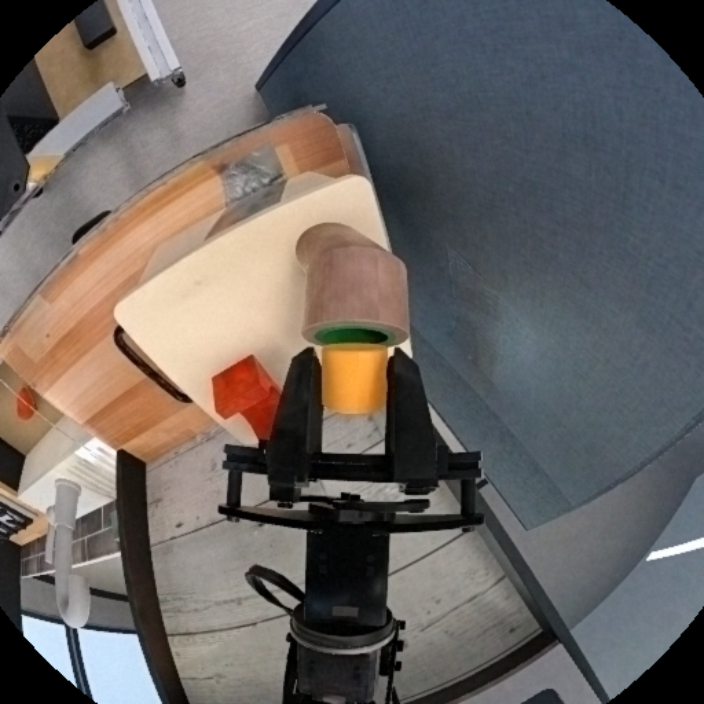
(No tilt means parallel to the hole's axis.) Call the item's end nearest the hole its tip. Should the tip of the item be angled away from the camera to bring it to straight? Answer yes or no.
yes

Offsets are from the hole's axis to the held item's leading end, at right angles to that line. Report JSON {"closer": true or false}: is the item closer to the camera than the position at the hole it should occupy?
{"closer": true}

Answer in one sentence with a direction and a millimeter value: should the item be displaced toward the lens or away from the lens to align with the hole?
It should be displaced 5 mm away from the lens.

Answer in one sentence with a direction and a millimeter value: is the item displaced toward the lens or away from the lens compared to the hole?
It is displaced 5 mm toward the lens.
